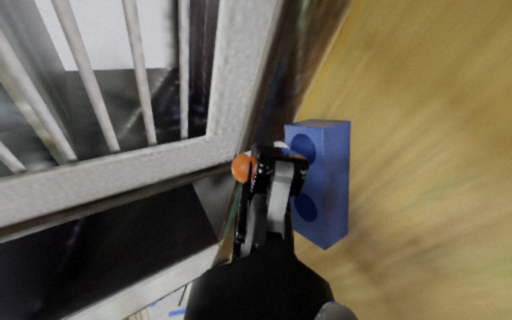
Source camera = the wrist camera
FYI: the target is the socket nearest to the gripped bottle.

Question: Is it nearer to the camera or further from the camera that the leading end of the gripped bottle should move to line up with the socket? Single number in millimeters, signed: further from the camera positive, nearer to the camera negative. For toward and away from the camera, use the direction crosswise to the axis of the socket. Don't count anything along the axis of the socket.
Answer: -4.1
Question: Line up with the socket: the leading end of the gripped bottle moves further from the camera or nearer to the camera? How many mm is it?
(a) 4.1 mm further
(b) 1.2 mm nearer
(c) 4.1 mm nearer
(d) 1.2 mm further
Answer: c
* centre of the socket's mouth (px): (302,150)
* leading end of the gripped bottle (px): (281,156)
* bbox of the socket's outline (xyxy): [290, 133, 315, 166]
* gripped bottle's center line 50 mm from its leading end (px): (242,169)
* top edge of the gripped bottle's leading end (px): (276,141)
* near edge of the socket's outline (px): (314,146)
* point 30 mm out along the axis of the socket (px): (282,157)
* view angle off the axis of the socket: 47°
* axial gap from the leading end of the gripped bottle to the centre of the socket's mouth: 27.7 mm
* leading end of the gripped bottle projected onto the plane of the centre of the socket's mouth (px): (300,151)
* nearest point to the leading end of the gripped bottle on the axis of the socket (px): (283,156)
